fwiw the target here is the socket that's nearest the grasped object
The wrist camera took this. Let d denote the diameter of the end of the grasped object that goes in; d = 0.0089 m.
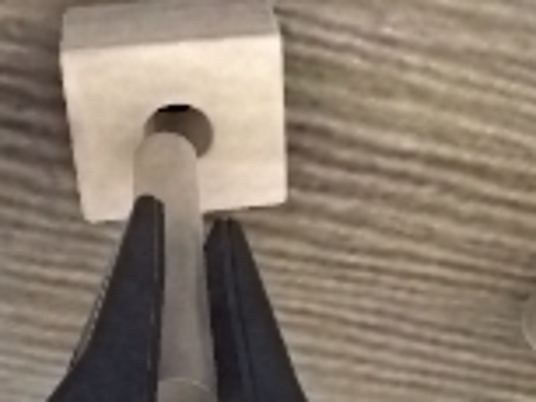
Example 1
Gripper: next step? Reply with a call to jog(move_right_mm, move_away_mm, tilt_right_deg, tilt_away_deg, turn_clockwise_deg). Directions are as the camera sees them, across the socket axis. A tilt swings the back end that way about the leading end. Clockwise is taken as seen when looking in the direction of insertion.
jog(2.0, -1.8, 1, 0, 0)
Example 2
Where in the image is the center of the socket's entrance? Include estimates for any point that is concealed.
(177, 135)
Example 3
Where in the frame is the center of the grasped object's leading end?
(164, 157)
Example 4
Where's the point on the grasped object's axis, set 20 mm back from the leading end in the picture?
(168, 244)
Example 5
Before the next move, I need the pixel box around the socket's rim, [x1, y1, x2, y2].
[143, 105, 212, 165]
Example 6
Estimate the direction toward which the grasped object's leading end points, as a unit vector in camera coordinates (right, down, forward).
[-0.05, -0.54, 0.84]
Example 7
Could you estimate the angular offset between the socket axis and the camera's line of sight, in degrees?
31
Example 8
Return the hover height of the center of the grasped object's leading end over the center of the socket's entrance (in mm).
2.5
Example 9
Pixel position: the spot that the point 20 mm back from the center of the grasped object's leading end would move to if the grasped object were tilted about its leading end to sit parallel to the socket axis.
(171, 243)
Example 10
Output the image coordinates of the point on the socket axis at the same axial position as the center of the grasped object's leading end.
(178, 145)
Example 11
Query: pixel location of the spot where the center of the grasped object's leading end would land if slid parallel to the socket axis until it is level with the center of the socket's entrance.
(164, 147)
